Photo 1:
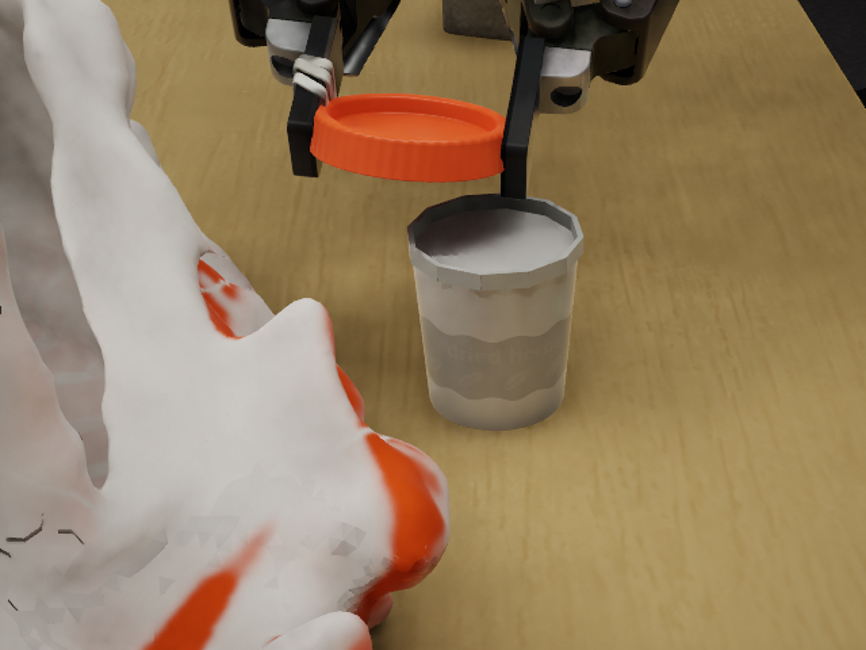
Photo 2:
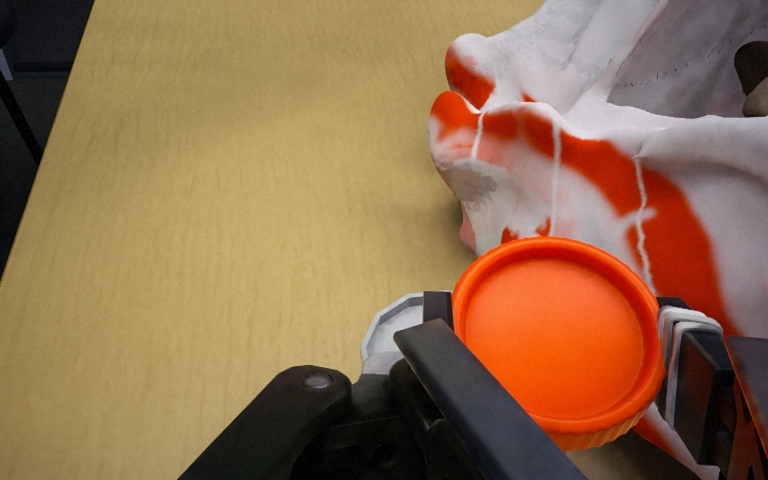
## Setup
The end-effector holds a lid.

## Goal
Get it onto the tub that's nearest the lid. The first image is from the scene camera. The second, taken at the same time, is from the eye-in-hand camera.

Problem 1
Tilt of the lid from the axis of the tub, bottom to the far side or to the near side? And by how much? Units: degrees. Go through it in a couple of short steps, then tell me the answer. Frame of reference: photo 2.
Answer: If it were straight, the lid would be seen about 40° from end-on
It's seen about 28° from end-on
Its upper end leans 40 - 28 = 12° to the near side, so its bottom points to the far side
=> 12 degrees to the far side

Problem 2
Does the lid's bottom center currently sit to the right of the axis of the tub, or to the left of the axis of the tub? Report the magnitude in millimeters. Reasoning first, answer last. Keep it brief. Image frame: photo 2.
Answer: Bottom at [549, 344], tub at [446, 354]
Gap along the axis ≈ 17.4 mm
Pushed straight on, it lands at [533, 385]
Its miss has a component of 92.3 px right
Scale that way ≈ 3.9 px/mm
Offset = 92.3 / 3.9 = 23.7 mm
=> 23.7 mm right

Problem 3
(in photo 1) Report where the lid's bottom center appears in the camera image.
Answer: [409, 154]

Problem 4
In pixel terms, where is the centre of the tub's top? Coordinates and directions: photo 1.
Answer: [494, 231]

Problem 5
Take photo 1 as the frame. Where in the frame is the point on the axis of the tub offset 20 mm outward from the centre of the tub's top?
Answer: [493, 160]

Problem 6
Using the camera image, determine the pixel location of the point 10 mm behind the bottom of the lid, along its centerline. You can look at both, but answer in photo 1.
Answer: [412, 116]

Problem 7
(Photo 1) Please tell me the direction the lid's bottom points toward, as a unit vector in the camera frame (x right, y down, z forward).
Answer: [-0.08, 0.93, 0.35]

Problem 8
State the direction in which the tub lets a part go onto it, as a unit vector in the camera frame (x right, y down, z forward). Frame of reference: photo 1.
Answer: [0.03, 0.86, 0.51]

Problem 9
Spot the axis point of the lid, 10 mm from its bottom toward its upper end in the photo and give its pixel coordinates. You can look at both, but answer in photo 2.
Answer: [556, 325]

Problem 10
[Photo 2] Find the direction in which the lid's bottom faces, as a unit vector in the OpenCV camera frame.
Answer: [0.03, 0.56, 0.83]

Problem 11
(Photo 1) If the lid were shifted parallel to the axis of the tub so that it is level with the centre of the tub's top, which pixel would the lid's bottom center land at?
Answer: [412, 215]
